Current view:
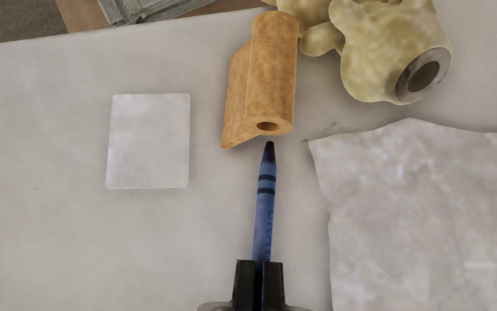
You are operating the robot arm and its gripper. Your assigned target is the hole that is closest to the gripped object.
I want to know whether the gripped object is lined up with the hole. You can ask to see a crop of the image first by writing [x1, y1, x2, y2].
[210, 100, 320, 210]
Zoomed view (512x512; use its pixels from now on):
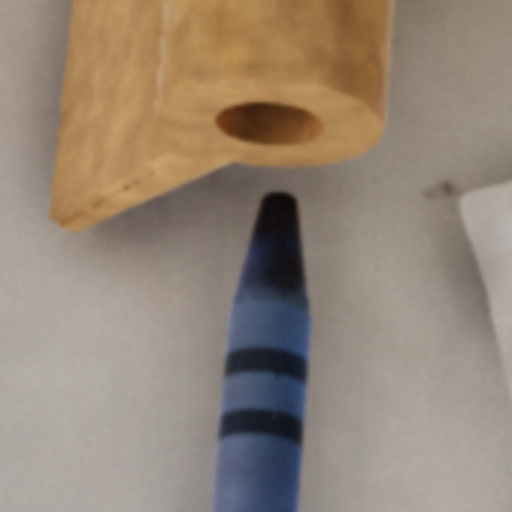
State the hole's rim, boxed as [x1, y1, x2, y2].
[215, 102, 324, 145]
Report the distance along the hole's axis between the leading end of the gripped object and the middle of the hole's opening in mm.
4 mm
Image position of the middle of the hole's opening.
[269, 124]
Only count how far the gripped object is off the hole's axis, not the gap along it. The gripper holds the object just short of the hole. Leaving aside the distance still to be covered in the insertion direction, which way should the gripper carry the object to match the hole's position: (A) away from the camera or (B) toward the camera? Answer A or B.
B
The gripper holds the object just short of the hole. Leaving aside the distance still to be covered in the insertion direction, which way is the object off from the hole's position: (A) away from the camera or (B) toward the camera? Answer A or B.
A
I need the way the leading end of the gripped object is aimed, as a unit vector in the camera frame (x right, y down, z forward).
[0.09, -0.92, 0.39]
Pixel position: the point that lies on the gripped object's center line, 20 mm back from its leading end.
[264, 391]
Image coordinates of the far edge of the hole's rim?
[268, 145]
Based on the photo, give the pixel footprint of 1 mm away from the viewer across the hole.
4.2
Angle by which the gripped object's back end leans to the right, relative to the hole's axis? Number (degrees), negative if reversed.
0
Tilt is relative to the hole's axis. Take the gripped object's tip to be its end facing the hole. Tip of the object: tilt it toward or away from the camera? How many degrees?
Toward, 4°
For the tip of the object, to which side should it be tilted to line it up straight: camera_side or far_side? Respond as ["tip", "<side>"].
["tip", "camera_side"]
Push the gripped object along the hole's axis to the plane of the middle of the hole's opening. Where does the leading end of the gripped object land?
[282, 158]
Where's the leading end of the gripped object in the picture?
[279, 197]
